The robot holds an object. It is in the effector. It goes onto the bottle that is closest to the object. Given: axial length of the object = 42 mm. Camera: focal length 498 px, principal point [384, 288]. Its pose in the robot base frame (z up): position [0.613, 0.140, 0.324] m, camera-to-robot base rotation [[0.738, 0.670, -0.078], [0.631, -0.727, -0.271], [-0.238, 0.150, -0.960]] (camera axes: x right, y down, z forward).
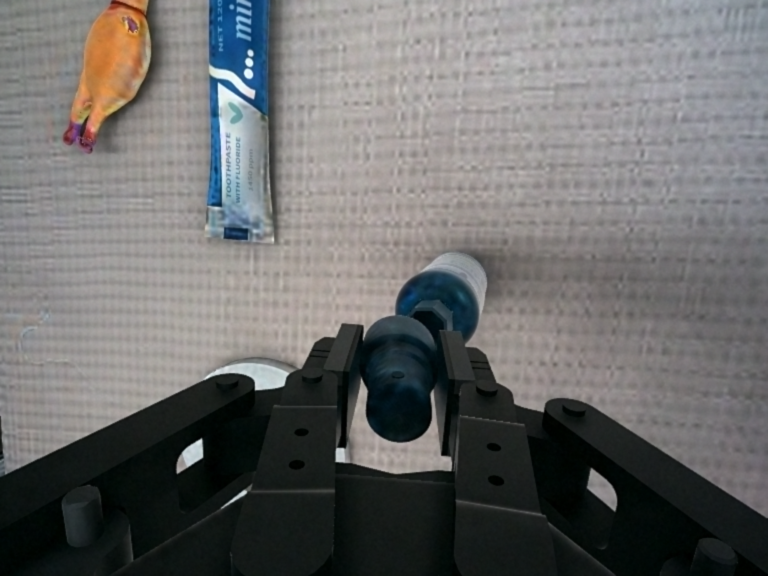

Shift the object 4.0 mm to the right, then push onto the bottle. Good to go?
No. Swing the object's back end 10 degrees to the left and 8 degrees toward the top of the picture, pivoting on its leading end. Then make that move, and slide it straight on.

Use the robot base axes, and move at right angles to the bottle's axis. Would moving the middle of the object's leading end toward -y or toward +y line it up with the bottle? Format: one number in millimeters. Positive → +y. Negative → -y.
2.3

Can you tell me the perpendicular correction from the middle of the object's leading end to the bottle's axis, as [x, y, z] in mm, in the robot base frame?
[3.3, 2.3, 0.0]

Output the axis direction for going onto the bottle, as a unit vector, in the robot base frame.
[0.00, 0.00, -1.00]

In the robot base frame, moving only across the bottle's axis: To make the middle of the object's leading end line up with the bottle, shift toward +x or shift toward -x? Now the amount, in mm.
3.3 mm +x

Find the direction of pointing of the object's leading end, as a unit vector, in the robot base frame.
[-0.22, -0.02, -0.97]
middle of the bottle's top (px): [424, 330]
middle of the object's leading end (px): [399, 348]
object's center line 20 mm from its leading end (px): [397, 375]
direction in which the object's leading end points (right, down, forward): [0.06, -0.28, 0.96]
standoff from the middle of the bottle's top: 29.1 mm
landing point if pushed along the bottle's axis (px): [414, 328]
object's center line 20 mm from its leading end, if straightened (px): [385, 366]
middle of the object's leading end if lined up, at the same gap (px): [410, 350]
